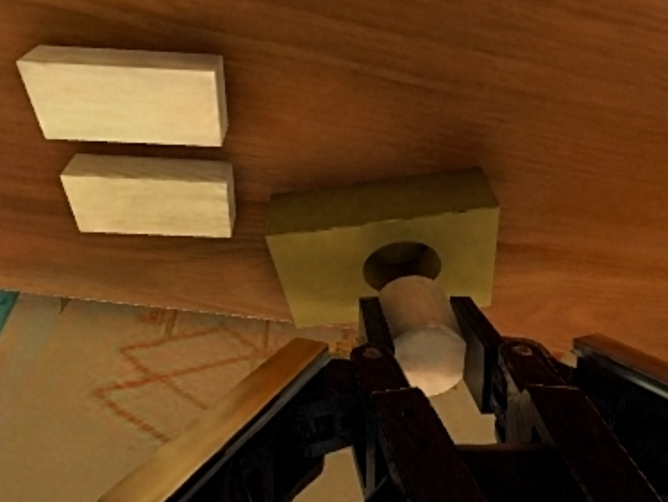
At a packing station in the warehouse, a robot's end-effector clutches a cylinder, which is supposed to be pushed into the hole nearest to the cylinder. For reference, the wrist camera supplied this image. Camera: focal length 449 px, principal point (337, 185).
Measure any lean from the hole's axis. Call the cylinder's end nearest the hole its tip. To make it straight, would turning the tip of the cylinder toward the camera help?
Yes
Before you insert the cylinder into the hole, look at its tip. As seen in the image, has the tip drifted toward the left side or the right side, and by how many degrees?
The left side, 3 degrees
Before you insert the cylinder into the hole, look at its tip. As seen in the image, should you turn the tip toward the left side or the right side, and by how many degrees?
The right side, 3 degrees
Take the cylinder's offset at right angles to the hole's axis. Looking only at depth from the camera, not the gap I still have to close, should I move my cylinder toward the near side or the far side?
Toward the near side.
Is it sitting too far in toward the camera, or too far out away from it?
Too far out away from it
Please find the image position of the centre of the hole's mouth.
(401, 269)
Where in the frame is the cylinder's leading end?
(410, 307)
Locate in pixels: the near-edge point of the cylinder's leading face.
(403, 275)
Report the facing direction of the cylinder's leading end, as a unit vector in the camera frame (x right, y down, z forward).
[-0.03, -0.36, 0.93]
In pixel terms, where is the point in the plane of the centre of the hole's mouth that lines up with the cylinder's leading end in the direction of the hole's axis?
(404, 274)
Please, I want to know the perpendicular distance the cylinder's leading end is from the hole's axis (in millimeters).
3
